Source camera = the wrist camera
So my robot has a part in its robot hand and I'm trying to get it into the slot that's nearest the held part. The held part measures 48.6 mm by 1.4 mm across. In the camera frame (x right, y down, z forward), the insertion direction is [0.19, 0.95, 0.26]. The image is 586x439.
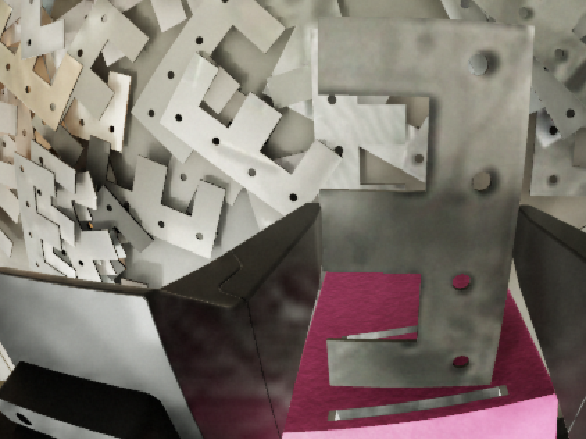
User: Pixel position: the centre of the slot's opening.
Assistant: (416, 405)

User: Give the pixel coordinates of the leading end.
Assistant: (410, 385)

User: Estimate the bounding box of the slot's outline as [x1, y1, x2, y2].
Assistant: [335, 386, 500, 419]

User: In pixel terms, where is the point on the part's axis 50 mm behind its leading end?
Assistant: (419, 237)

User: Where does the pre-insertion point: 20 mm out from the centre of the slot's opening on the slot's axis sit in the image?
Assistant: (405, 358)

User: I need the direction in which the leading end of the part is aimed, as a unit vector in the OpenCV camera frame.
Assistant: [-0.02, 0.96, 0.29]

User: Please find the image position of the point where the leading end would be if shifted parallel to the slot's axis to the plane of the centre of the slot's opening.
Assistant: (414, 402)

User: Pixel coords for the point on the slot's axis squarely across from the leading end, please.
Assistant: (412, 388)

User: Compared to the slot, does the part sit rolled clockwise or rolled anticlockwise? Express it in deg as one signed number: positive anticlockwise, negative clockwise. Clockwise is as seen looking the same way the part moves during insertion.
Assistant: 1

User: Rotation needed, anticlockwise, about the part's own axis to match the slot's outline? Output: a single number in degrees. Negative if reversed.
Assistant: -1

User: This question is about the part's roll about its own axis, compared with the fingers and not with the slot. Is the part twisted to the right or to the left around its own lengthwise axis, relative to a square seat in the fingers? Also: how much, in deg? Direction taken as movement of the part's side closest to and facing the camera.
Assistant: left, 1°

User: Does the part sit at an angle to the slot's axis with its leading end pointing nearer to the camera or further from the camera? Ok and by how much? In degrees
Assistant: further, 3°

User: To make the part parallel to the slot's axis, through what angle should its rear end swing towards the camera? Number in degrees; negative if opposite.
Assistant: -3
